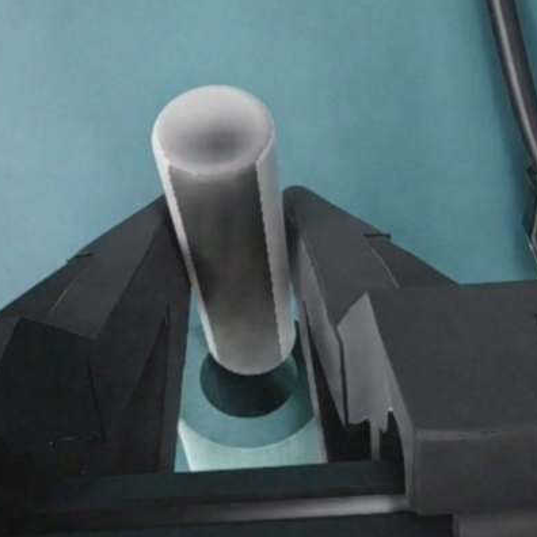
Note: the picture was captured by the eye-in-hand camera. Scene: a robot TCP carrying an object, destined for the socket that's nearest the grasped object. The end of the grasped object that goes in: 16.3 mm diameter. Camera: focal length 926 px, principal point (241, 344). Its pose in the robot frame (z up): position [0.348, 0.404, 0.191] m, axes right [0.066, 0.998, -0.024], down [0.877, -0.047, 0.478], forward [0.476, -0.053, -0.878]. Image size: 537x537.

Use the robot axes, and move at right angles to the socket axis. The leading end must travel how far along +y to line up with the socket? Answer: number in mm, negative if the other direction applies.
-0.9
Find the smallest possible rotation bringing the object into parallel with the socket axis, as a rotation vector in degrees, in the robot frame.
[-1, -3, -1]
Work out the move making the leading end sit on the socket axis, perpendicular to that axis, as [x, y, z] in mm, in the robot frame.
[3.5, -0.9, 5.8]
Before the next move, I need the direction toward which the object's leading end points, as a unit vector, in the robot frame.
[0.83, 0.02, -0.56]
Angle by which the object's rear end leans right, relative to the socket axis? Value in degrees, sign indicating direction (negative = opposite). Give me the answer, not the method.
-2
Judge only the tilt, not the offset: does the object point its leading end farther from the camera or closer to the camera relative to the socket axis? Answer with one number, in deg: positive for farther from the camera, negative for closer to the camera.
3
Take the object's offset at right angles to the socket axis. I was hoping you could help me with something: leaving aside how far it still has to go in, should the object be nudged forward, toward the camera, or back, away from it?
forward
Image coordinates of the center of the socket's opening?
(248, 375)
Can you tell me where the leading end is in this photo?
(252, 339)
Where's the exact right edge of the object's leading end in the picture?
(295, 333)
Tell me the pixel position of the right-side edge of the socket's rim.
(296, 369)
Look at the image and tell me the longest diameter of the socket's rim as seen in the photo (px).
98 px
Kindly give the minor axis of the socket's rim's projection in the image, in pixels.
83 px
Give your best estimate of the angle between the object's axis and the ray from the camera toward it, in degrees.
28 degrees
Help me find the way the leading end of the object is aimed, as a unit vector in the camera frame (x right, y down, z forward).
[0.09, 0.46, 0.88]
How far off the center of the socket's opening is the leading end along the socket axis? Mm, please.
1.3 mm
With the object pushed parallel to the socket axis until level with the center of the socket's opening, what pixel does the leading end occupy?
(252, 342)
